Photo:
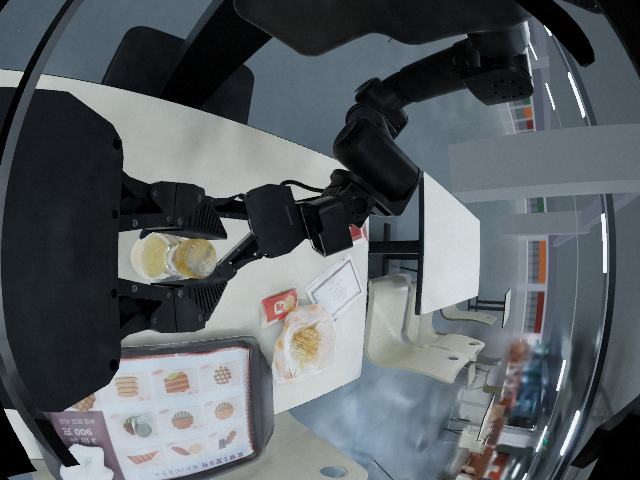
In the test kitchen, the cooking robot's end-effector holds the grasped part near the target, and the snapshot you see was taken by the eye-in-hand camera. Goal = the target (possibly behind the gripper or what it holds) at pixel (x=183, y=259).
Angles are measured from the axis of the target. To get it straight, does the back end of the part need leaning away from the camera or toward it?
Toward the camera
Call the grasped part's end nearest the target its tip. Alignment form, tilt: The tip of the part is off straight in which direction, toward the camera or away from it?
The tip is off straight by 15° toward the camera.
